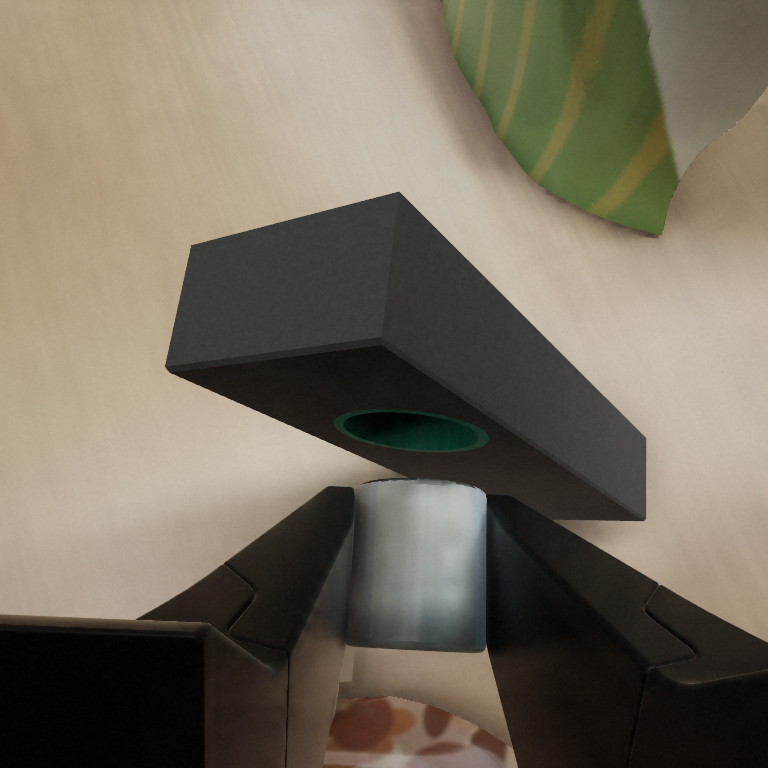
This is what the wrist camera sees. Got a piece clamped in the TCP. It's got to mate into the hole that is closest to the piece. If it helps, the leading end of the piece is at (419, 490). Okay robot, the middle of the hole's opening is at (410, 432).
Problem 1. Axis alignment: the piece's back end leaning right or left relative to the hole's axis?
Right
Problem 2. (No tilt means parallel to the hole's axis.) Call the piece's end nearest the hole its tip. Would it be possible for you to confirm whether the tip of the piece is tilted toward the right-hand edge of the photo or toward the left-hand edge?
It is tilted toward the left-hand edge.
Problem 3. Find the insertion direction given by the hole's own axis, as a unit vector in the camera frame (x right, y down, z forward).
[0.11, -0.94, 0.31]
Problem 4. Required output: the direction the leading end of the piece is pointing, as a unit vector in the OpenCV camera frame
[0.05, -0.95, 0.32]
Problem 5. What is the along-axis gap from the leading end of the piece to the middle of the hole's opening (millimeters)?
8.3
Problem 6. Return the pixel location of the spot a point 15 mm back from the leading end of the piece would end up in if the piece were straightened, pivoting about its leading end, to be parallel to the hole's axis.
(409, 598)
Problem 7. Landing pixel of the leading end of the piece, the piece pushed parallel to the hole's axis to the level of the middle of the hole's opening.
(425, 434)
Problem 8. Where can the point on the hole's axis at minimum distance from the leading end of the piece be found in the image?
(404, 488)
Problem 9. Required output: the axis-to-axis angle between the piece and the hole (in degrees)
4
